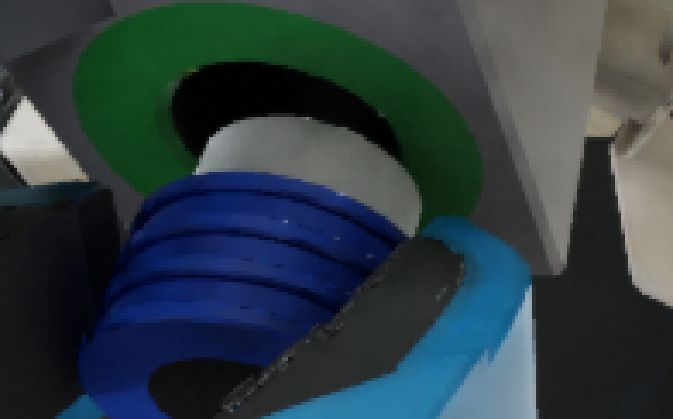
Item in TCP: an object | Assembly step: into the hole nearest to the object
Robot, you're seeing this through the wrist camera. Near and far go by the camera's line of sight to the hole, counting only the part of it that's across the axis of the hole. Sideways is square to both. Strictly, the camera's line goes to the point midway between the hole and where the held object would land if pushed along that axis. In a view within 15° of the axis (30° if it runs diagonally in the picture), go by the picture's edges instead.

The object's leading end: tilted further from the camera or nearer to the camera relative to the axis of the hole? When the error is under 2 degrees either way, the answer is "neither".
neither
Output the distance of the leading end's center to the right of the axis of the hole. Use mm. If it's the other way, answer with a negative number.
+5.8
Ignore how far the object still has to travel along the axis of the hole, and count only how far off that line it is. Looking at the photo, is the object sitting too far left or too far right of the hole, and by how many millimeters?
Too far right, 5.8 mm
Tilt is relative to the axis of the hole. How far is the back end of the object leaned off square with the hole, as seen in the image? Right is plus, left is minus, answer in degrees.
-1.7°
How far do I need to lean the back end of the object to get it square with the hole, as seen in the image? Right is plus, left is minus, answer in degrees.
1.7°
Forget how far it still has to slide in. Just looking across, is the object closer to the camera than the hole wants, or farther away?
farther away
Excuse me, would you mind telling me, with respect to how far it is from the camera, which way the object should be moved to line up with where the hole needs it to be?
Nearer the camera
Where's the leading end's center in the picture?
(315, 183)
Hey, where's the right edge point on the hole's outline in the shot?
(400, 180)
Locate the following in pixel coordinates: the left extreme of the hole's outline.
(159, 109)
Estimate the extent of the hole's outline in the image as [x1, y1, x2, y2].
[160, 63, 403, 216]
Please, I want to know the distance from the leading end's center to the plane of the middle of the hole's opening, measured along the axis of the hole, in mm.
1.3
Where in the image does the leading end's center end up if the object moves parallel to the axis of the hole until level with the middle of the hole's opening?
(317, 176)
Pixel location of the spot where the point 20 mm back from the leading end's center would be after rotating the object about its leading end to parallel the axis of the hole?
(283, 292)
